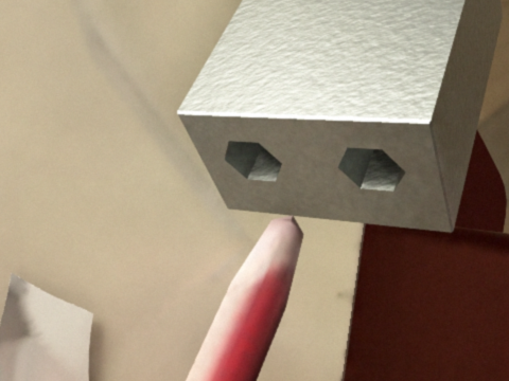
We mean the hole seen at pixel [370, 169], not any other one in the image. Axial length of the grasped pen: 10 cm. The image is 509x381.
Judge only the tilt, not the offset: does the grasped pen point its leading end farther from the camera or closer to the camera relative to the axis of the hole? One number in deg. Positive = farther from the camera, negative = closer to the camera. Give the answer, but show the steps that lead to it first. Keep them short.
If it were straight, the grasped pen would be seen about 58° from end-on
It's seen about 61° from end-on
Its back end leans 61 - 58 = 3° farther from the camera, so its leading end points closer to the camera
Final answer: -3

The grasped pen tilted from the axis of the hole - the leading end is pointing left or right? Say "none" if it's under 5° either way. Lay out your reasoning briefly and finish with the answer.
Leading end at (292, 215)
20 mm back along its center line: (242, 332)
If it were straight, that would be at (246, 331)
The difference has a component of 3.8 px left
At about 7.35 px/mm, that's 3.8 / 7.35 = 0.5 mm
Its back end leans asin(0.5 / 20) = 1° that way, so its leading end points right
Final answer: none

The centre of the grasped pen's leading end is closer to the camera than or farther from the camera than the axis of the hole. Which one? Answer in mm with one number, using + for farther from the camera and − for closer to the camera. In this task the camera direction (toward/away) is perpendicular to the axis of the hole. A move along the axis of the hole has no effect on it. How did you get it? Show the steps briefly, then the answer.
Leading end at (292, 215), hole at (370, 169)
Gap along the axis ≈ 10.5 mm
Pushed straight in, it lands at (313, 163)
Its miss has a component of 14.2 px farther from the camera
Scale that way ≈ 3.82 px/mm
Offset = 14.2 / 3.82 = 3.7 mm
Final answer: +3.7

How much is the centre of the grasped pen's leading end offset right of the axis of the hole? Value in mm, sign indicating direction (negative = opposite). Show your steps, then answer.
Leading end at (292, 215), hole at (370, 169)
Gap along the axis ≈ 10.5 mm
Pushed straight in, it lands at (313, 163)
Its miss has a component of 55.9 px left
Scale that way ≈ 6.37 px/mm
Offset = 55.9 / 6.37 = 8.8 mm
Final answer: -8.8

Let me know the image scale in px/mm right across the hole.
6.5

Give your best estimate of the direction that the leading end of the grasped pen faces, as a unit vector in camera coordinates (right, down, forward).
[0.38, -0.75, 0.54]

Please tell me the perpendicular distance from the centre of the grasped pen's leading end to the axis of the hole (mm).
9.5
